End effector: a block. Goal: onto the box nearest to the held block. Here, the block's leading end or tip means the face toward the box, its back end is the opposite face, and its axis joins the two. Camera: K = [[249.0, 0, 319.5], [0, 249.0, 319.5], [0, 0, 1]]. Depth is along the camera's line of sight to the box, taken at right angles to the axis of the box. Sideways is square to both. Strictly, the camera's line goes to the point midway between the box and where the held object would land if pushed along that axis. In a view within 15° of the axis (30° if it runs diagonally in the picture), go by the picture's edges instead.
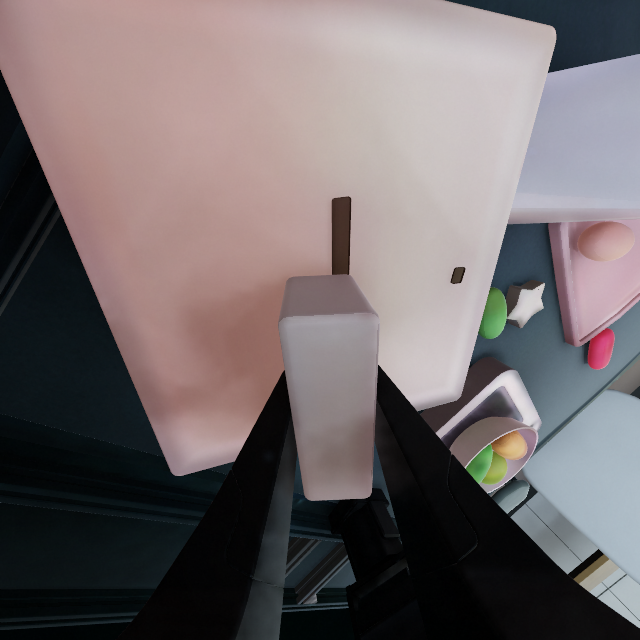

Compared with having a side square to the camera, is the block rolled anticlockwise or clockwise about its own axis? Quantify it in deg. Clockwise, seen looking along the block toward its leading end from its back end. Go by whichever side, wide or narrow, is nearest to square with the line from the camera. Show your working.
Across its leading end, its midline runs from (295, 363) to (354, 359)
Square to the camera, that would run from (295, 364) to (354, 358)
So it's rolled about 2° clockwise
Answer: Clockwise, 2°

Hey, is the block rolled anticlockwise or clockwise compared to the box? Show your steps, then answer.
Across its leading end, its midline runs from (295, 363) to (354, 359)
Matched to the box, that would run from (295, 362) to (354, 360)
So it's rolled about 2° anticlockwise
Answer: Anticlockwise

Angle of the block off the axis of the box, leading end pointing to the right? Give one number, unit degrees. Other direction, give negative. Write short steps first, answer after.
Leading end at (325, 361)
30 mm back along its center line: (330, 422)
If it were straight, that would be at (357, 416)
The difference has a component of 23.1 px to the left
At about 3.38 px/mm, that's 23.1 / 3.38 = 6.8 mm
Its back end leans asin(6.8 / 30) = 13° that way, so its leading end points to the right
Answer: 13

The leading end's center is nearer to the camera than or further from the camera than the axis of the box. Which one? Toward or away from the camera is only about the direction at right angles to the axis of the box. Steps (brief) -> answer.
Leading end at (325, 361), box at (342, 285)
Gap along the axis ≈ 3.8 mm
Pushed straight on, it lands at (322, 356)
Its miss has a component of 41.7 px further from the camera
Scale that way ≈ 2.16 px/mm
Offset = 41.7 / 2.16 = 19.3 mm
Answer: Further

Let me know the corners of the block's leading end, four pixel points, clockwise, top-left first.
(284, 276), (355, 271), (354, 422), (303, 426)

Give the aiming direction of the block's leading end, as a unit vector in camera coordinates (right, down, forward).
[-0.04, -0.44, 0.90]

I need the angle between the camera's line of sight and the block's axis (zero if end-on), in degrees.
36°

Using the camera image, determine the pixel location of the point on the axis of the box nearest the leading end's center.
(346, 288)
